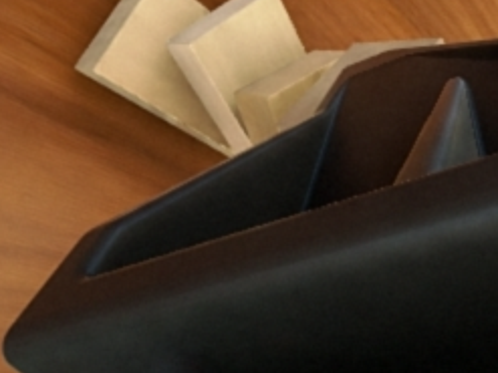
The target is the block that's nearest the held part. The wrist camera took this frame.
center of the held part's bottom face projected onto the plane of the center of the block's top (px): (329, 123)

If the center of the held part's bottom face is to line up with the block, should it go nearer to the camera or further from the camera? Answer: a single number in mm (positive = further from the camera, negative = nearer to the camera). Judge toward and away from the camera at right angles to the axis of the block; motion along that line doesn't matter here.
-0.3
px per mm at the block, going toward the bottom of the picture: 3.9

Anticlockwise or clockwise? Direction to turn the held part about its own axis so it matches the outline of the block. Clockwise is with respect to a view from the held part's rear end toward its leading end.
clockwise
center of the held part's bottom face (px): (349, 126)
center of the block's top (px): (328, 123)

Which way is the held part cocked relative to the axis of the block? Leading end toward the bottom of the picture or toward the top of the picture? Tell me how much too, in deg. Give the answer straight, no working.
down, 1 degree
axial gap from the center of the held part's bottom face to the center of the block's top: 6.9 mm

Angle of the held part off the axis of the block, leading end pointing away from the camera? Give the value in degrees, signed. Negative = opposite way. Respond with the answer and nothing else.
+7

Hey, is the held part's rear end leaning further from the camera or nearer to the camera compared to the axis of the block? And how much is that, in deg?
nearer, 7 degrees
